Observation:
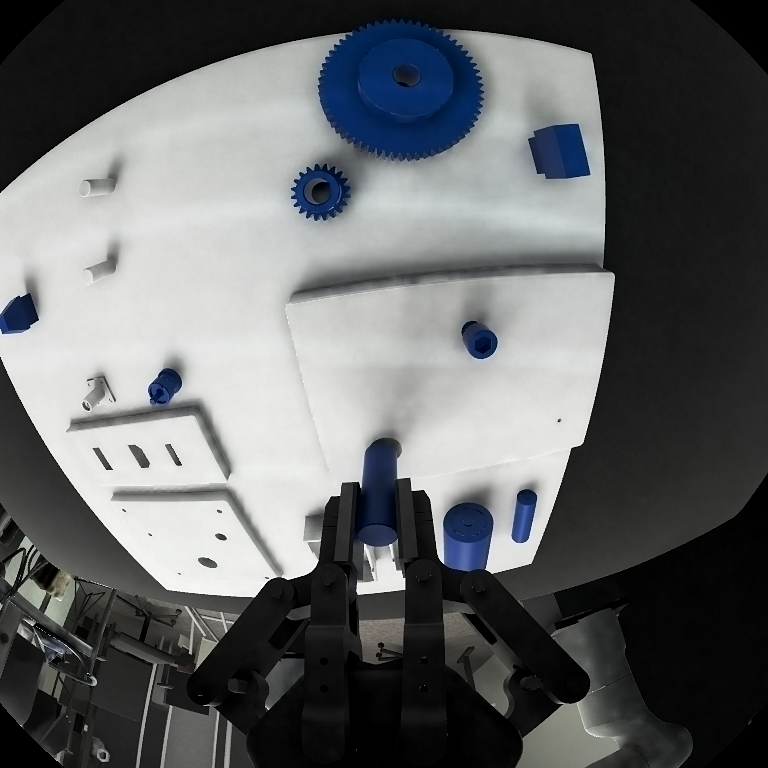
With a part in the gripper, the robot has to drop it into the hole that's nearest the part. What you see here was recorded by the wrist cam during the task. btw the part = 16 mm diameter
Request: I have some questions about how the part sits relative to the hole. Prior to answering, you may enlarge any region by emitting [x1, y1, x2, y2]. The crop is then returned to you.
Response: [290, 420, 440, 570]
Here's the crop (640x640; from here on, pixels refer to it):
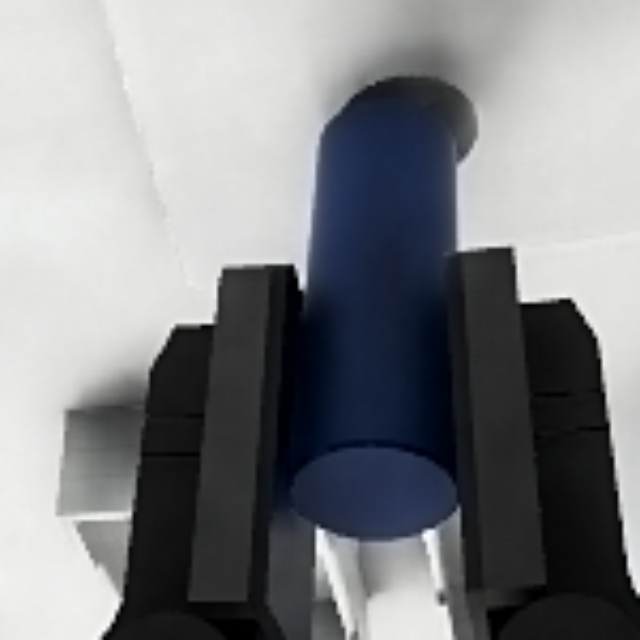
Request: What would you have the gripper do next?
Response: Swing the part's rear end 5.2° right, pivoting on its leading end. Shift the part 2.6 mm right and 0.9 mm away from the camera. Then guide it straight in.
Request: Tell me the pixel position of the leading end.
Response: [387, 149]
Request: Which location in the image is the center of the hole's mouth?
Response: [407, 131]
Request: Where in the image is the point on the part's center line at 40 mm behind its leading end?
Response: [376, 420]
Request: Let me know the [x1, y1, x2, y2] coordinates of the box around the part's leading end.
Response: [317, 96, 456, 200]
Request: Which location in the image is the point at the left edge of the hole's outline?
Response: [336, 139]
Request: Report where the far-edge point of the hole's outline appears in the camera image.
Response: [413, 183]
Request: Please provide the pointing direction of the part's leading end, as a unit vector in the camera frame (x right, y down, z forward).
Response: [0.02, -0.48, 0.87]
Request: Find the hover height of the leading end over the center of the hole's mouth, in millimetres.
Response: 3.9 mm
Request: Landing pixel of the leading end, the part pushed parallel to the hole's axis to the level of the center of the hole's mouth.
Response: [385, 128]
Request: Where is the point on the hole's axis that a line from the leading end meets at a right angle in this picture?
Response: [410, 153]
